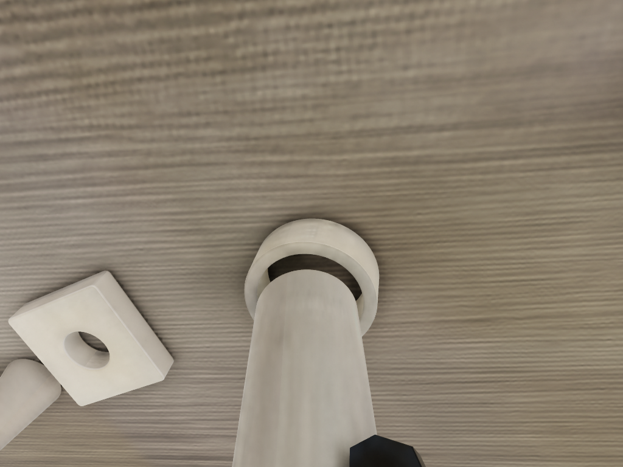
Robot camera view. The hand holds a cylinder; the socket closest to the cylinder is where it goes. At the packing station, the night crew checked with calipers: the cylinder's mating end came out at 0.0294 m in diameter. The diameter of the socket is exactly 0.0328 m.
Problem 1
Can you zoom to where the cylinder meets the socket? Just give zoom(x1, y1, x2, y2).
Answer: zoom(170, 97, 540, 467)
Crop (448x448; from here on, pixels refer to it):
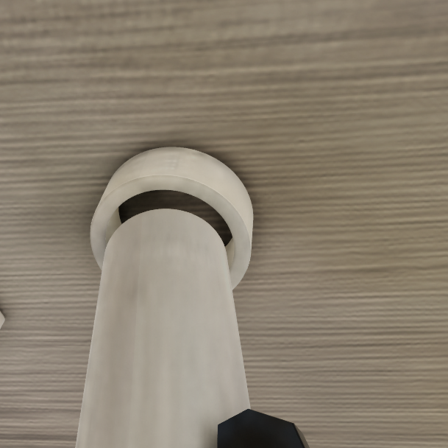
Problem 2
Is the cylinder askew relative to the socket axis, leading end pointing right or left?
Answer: left
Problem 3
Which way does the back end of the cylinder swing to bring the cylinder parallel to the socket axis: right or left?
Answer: left
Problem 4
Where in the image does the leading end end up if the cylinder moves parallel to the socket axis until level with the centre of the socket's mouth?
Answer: (170, 242)
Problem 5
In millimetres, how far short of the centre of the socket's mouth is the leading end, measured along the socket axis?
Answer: 7 mm
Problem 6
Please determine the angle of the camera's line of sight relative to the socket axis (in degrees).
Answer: 37°
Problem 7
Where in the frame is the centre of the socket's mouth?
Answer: (168, 247)
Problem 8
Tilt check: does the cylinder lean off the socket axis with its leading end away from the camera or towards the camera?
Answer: away
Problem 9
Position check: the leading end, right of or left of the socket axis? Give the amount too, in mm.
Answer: 0 mm
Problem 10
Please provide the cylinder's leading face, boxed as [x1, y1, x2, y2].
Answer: [104, 206, 226, 308]
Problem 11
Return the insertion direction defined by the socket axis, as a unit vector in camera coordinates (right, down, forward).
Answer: [0.15, -0.47, 0.87]
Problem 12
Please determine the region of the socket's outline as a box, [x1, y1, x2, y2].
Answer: [105, 190, 233, 298]
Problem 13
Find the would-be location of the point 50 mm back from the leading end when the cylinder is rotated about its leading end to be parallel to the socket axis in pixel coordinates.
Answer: (119, 434)
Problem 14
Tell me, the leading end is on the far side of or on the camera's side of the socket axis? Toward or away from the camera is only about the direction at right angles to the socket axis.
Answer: camera's side
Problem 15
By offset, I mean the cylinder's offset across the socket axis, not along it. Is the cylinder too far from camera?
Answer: No
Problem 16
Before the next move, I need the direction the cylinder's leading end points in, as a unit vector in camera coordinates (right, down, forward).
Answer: [-0.01, -0.44, 0.90]
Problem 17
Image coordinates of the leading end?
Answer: (165, 259)
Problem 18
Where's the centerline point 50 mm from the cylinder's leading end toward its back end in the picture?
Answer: (166, 428)
